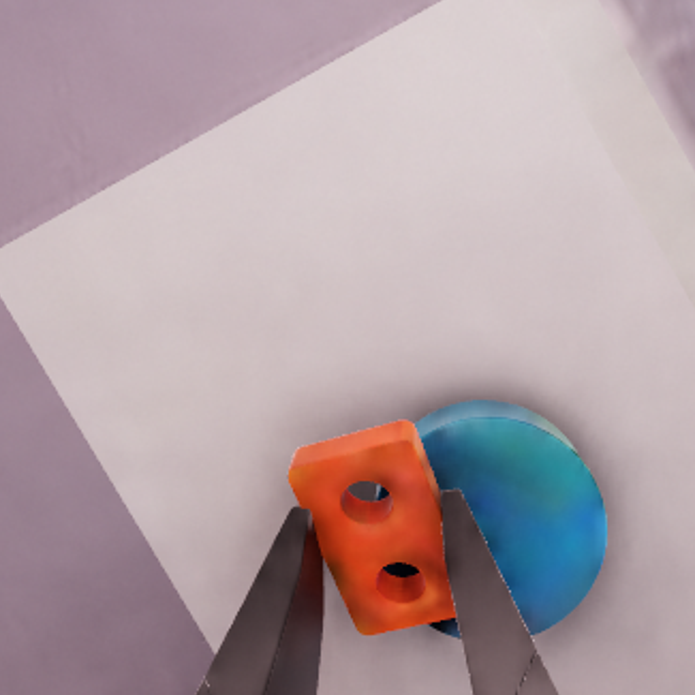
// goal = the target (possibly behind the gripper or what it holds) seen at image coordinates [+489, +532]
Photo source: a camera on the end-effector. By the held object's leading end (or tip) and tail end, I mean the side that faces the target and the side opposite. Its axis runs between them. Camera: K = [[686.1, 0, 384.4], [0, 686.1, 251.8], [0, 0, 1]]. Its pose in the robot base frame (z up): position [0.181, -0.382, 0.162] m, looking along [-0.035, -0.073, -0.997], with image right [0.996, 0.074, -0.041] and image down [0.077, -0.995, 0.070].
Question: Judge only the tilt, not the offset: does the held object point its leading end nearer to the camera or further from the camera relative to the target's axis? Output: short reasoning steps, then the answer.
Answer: If it were straight, the held object would be seen about 25° from end-on
It's seen about 40° from end-on
Its tail end leans 40 - 25 = 15° further from the camera, so its leading end points nearer to the camera
Answer: Nearer

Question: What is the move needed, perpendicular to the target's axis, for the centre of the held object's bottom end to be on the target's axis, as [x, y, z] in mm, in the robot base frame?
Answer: [22.9, -5.5, 0.0]

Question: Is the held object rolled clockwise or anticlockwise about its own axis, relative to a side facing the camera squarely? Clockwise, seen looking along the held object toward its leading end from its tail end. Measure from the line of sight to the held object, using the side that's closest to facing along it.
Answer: Anticlockwise

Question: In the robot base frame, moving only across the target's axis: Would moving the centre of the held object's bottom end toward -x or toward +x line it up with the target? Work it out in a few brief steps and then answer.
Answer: Move to the right ≈ 21.8 mm, along [0.99, 0.16, 0.00]
Move further from the camera ≈ 9.1 mm, along [0.16, -0.99, 0.00]
x: 21.8 × 0.99 + 9.1 × 0.16 = 23.0 mm
Answer: +x

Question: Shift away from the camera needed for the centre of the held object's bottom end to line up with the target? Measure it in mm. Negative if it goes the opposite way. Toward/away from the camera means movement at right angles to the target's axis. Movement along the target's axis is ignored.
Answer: 9.1

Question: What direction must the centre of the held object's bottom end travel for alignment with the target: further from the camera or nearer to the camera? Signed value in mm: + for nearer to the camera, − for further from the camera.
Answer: -9.1

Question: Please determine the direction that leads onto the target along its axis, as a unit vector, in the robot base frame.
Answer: [0.00, 0.00, -1.00]

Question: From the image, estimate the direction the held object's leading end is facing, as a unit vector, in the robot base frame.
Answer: [0.01, 0.26, -0.97]

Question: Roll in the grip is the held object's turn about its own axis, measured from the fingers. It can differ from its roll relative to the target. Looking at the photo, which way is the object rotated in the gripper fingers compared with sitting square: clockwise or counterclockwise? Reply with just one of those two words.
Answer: counterclockwise

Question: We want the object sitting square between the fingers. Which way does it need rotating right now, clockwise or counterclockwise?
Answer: It needs rotating clockwise, by 9°.

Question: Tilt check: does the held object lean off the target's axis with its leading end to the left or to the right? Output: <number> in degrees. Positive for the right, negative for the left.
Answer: 3

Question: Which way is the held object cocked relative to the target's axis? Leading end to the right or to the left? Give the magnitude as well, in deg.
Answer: Right, 3 degrees

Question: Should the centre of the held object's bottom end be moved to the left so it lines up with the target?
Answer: No

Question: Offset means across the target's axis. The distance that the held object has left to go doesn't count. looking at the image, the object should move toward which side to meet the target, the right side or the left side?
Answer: the right side
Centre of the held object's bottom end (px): (386, 519)
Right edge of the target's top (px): (609, 525)
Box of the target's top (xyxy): [372, 417, 608, 645]
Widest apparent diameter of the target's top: 236 px
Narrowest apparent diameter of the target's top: 226 px
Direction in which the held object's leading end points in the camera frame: [0.06, -0.32, 0.94]
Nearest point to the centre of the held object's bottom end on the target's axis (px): (495, 555)
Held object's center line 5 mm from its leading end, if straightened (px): (385, 530)
